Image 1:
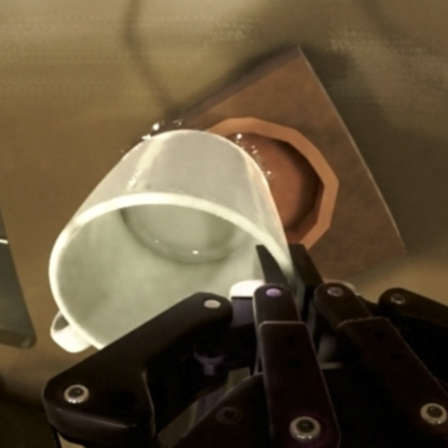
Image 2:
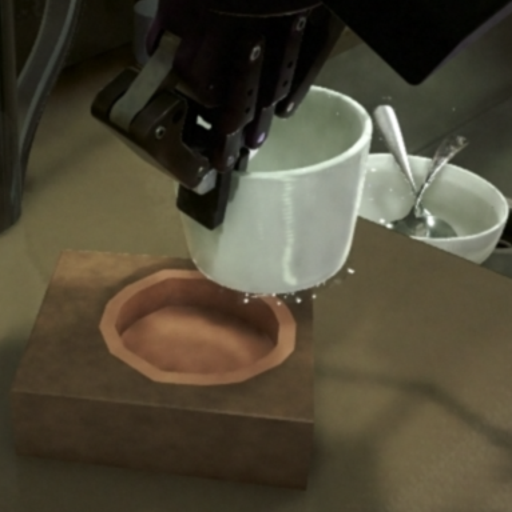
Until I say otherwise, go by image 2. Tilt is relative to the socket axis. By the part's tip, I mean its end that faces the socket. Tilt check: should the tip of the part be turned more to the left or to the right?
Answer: left
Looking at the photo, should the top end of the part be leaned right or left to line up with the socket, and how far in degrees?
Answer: Right, 4°
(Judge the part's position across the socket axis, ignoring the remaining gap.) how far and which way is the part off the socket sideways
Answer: 32.6 mm right
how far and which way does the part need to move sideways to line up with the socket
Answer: 32.6 mm left
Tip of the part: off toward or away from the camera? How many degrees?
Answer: Away, 2°
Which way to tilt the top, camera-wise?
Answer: Away from the camera.
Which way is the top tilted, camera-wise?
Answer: Toward the camera.
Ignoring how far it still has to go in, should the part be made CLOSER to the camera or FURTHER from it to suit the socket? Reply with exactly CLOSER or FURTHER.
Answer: CLOSER
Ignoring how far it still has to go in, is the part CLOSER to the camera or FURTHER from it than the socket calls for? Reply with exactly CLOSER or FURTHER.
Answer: FURTHER
